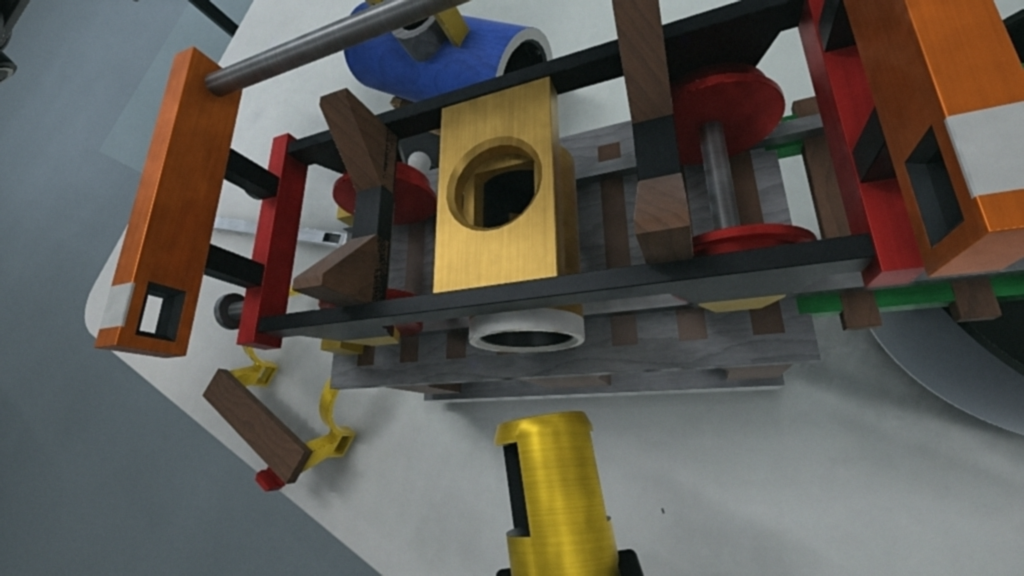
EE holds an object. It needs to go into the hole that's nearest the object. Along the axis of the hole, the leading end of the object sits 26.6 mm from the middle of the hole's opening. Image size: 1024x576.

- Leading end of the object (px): (540, 418)
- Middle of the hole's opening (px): (526, 341)
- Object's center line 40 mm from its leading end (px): (563, 556)
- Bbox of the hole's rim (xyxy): [477, 331, 575, 349]
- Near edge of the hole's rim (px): (525, 331)
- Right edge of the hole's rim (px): (576, 340)
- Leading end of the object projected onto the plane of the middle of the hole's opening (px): (538, 338)

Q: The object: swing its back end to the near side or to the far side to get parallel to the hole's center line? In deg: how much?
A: Far side, 2.7 degrees

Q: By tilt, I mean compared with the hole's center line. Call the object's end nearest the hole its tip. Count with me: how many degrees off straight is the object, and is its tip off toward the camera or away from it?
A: 2.7 degrees, away from the camera.

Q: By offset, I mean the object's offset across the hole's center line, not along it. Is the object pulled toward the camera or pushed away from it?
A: pulled

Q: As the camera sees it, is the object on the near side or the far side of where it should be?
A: the near side

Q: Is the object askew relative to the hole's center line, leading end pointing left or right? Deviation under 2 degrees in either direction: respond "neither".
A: Left

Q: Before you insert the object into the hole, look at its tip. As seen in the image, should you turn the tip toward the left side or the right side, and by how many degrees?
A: The right side, 7.7 degrees
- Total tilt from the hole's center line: 8.2 degrees
